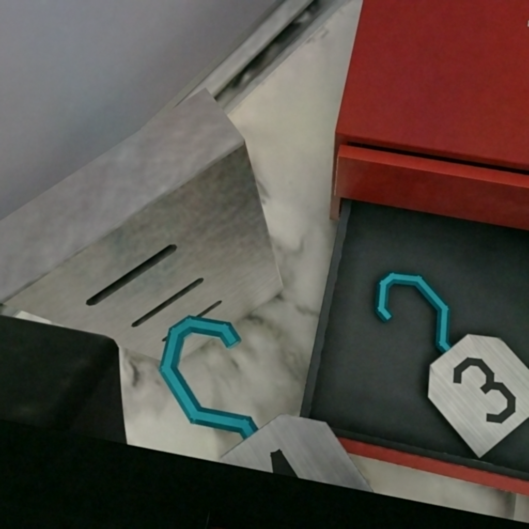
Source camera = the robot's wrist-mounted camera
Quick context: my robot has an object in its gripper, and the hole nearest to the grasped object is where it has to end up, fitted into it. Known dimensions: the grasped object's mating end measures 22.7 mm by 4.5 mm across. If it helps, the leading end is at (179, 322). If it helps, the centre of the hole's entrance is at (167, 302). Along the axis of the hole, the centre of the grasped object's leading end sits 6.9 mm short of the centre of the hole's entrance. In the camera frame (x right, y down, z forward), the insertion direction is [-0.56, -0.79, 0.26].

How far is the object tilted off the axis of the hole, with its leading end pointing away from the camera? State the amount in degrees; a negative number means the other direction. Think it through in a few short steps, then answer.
If it were straight, the object would be seen about 75° from end-on
It's seen about 72° from end-on
Its tail end leans 75 - 72 = 3° closer to the camera, so its leading end points farther from the camera
Answer: 3
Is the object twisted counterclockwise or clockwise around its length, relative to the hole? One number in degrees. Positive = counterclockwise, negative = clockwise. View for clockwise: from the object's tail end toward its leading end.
-2
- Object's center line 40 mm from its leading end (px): (262, 451)
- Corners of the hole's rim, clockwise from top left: (129, 325), (201, 276), (205, 280), (135, 328)
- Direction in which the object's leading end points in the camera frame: [-0.56, -0.77, 0.30]
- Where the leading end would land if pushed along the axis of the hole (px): (166, 301)
